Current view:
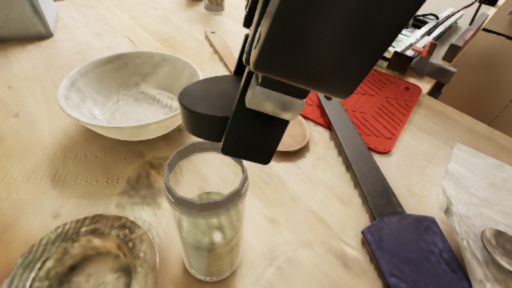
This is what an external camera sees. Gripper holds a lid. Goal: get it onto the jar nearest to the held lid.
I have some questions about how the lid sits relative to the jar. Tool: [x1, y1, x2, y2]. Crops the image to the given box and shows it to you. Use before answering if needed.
[100, 0, 300, 200]
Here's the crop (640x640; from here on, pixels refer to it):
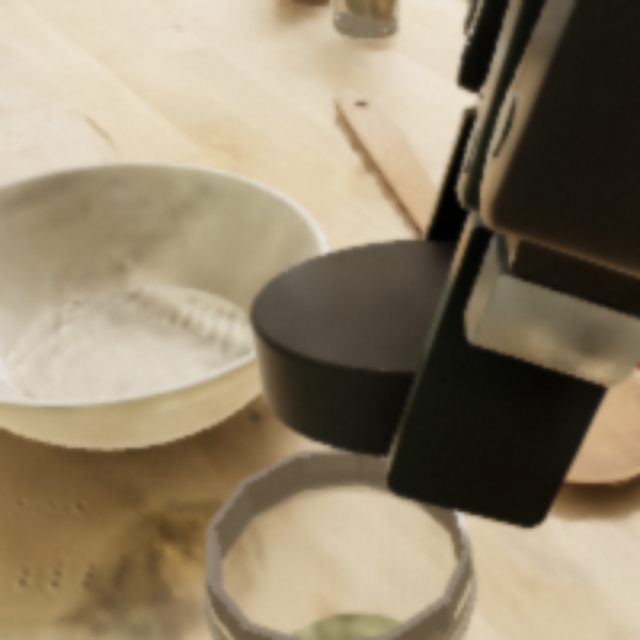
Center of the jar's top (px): (340, 536)

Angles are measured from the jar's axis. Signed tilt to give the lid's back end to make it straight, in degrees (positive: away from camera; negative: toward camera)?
-13°
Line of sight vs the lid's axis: 63°
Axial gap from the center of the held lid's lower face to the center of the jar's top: 27.8 mm
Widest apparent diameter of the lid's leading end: 331 px
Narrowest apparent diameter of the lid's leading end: 154 px

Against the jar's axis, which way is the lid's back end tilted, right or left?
Left
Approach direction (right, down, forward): [-0.08, 0.70, 0.71]
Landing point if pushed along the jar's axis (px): (426, 491)

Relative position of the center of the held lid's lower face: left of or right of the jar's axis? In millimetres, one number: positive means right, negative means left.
14.9
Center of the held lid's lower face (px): (429, 370)

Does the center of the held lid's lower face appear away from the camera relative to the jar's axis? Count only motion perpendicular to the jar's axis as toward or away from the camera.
Yes

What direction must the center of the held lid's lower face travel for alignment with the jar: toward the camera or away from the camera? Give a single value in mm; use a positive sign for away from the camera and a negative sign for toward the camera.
-9.6
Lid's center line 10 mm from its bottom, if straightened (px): (430, 317)
